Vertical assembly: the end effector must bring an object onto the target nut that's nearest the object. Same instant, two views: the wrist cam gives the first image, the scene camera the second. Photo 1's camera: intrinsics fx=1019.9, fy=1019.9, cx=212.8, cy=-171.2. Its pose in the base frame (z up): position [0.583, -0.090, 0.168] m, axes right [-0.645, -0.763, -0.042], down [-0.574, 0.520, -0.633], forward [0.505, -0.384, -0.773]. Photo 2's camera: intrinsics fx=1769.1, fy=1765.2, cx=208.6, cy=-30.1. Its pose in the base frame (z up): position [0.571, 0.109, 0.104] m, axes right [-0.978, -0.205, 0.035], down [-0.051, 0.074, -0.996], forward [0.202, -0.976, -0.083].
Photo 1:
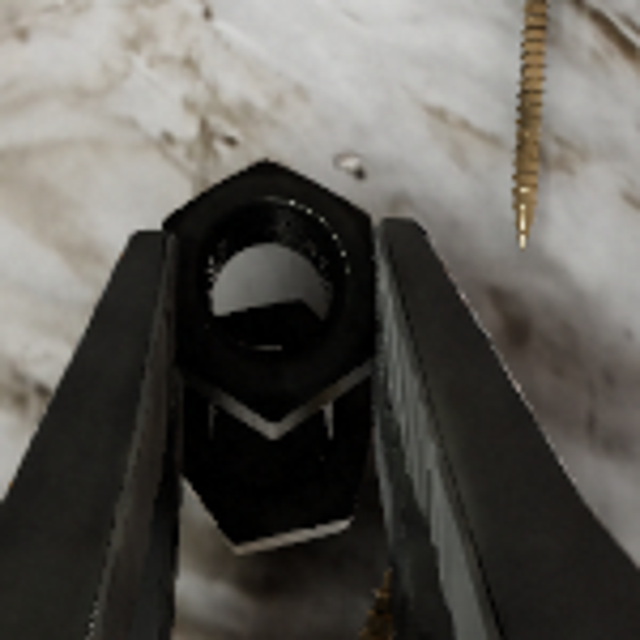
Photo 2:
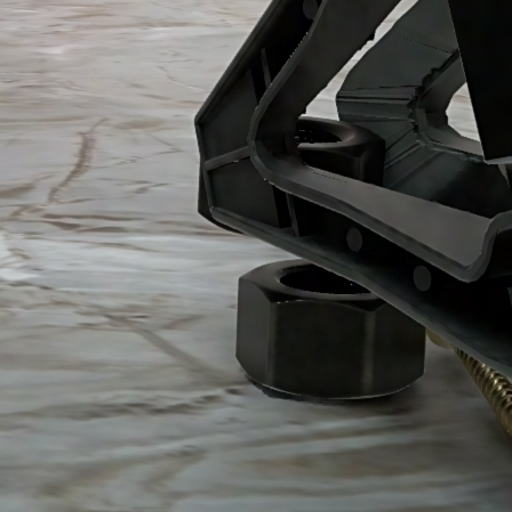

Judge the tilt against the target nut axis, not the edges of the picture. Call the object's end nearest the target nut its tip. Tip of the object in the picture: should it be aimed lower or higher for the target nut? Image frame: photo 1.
lower
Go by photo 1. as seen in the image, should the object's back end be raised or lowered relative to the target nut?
it should be raised.
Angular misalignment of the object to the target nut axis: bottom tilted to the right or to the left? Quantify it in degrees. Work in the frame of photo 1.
1 degree right
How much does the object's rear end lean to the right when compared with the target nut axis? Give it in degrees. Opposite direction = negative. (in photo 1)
-1
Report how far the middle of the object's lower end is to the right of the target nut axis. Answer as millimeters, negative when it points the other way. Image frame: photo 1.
0
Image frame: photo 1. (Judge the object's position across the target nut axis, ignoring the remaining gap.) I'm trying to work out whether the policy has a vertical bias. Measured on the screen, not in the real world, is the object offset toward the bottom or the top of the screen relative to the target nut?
Top
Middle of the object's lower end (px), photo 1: [269, 307]
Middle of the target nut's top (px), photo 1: [269, 413]
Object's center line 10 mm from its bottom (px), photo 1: [268, 283]
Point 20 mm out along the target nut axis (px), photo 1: [269, 370]
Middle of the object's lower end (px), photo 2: [289, 221]
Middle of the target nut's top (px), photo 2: [332, 278]
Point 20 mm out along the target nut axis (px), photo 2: [339, 117]
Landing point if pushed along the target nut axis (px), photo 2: [288, 262]
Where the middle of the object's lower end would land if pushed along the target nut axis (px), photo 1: [269, 320]
